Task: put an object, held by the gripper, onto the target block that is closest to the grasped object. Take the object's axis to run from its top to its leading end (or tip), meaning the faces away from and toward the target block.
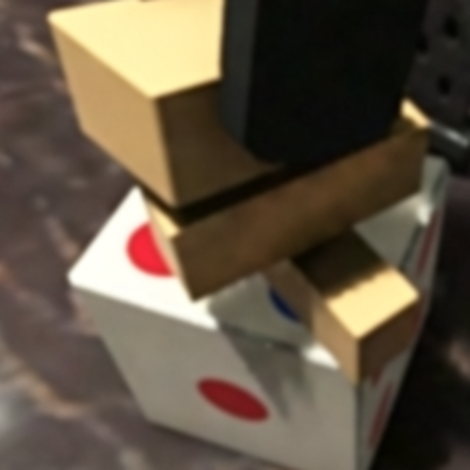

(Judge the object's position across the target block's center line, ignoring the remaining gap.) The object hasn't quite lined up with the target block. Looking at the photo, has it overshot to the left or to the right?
It has overshot to the left.
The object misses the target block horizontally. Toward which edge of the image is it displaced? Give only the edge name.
left
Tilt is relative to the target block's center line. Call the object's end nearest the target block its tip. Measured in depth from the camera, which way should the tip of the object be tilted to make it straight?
Away from the camera
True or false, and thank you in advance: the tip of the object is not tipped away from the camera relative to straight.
True
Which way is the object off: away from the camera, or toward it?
toward
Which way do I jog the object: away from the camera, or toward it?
away
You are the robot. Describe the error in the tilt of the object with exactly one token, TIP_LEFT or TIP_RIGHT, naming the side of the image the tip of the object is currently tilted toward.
TIP_LEFT
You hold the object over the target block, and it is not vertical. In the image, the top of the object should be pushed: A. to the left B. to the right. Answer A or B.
A
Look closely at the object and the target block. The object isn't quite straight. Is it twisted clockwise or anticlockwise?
anticlockwise
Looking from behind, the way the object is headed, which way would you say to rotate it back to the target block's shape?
Clockwise.
